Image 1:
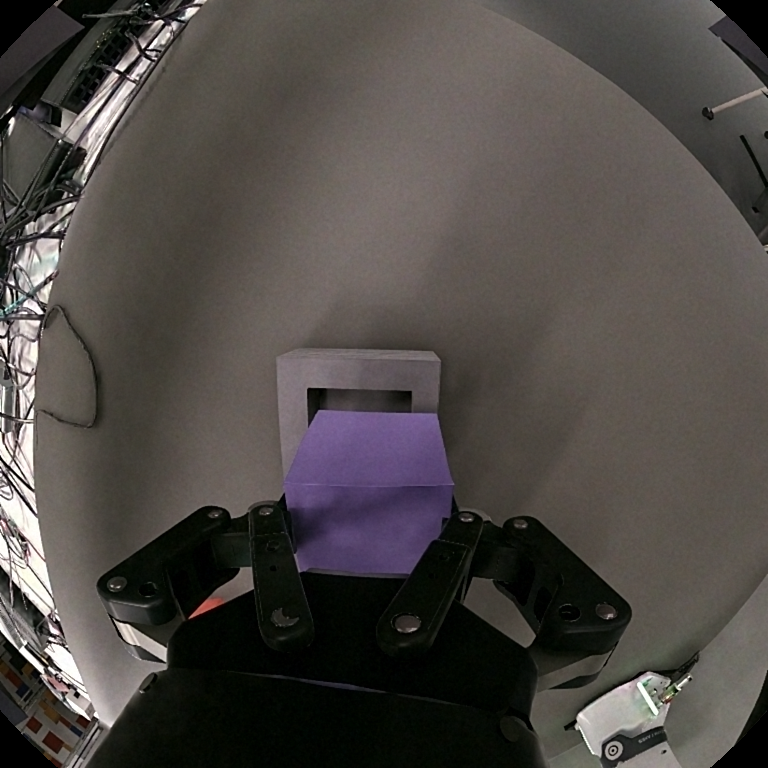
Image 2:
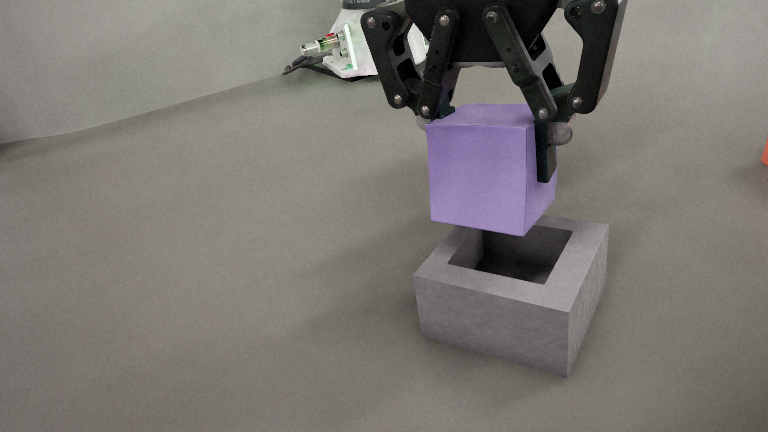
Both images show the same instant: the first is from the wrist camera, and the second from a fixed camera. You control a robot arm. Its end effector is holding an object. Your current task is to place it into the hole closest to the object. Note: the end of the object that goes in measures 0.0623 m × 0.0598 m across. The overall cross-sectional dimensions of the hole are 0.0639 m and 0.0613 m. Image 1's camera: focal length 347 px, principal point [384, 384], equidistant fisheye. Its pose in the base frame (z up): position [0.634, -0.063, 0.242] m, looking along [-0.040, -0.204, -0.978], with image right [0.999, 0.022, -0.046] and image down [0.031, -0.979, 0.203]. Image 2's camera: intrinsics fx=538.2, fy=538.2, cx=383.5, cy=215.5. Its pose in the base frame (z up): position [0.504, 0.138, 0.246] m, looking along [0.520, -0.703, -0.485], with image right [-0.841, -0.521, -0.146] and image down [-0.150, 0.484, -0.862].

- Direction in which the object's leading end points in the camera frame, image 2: [0.08, 0.92, 0.40]
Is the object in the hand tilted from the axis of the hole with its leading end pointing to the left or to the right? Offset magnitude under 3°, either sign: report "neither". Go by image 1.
neither
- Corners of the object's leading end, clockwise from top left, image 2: [428, 221], [467, 189], [554, 201], [524, 237]
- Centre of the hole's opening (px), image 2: [510, 247]
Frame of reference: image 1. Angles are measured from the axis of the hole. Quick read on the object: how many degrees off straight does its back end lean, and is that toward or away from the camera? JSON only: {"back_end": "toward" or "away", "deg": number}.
{"back_end": "away", "deg": 7}
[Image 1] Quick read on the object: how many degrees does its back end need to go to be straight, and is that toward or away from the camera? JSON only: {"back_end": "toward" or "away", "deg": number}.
{"back_end": "toward", "deg": 7}
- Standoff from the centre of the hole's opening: 22.8 mm
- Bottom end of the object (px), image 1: [377, 461]
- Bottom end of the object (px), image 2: [492, 210]
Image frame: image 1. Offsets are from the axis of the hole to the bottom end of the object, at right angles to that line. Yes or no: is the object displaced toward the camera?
No
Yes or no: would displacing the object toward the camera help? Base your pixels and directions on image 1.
Yes
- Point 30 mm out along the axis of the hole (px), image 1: [353, 459]
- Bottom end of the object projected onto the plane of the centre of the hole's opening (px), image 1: [380, 445]
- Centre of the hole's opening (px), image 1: [359, 438]
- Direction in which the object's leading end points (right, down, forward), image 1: [0.05, -0.32, 0.95]
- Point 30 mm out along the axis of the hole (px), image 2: [508, 206]
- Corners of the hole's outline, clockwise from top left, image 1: [306, 387], [416, 391], [411, 486], [310, 481]
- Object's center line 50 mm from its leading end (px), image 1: [369, 524]
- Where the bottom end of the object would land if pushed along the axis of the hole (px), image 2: [494, 240]
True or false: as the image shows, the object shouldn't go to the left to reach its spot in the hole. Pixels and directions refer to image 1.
False
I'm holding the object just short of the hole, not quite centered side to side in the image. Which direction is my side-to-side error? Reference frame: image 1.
Rightward.
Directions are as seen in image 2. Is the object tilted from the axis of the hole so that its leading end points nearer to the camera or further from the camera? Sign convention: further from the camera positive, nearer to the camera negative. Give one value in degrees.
-7
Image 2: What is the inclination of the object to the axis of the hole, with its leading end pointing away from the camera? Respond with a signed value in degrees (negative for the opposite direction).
-7
